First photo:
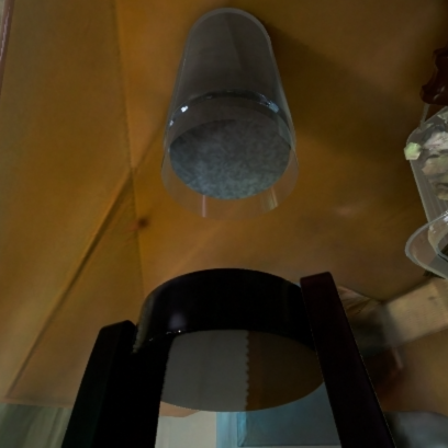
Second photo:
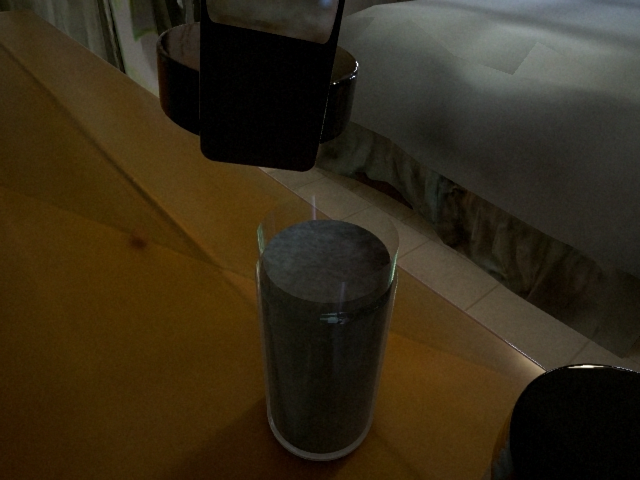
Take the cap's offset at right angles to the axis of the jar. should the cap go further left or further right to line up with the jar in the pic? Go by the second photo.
further right
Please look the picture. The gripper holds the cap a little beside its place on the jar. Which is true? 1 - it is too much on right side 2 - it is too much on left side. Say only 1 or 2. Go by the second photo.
2
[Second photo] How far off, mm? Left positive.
17.5 mm
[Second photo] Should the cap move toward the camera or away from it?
toward
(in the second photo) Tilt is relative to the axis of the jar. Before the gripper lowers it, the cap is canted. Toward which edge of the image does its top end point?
Right
